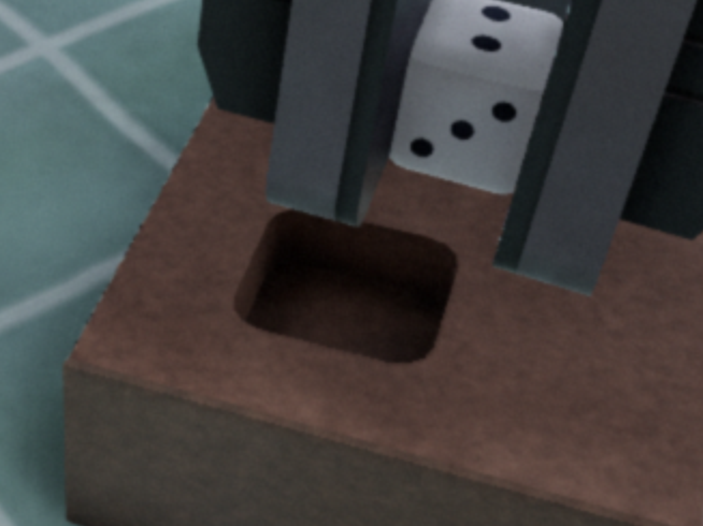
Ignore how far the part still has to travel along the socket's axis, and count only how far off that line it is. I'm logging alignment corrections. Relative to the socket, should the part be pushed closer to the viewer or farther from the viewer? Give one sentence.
It should be pushed farther from the viewer.
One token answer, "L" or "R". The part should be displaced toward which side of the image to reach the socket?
L
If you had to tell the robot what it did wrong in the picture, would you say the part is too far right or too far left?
I'd say it's too far right.
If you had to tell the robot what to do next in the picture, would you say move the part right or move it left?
I'd say move it left.
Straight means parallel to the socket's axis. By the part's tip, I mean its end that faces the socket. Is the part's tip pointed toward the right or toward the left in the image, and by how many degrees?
Toward the left, 5°
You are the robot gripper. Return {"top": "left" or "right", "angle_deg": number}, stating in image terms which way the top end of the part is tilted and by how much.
{"top": "right", "angle_deg": 5}
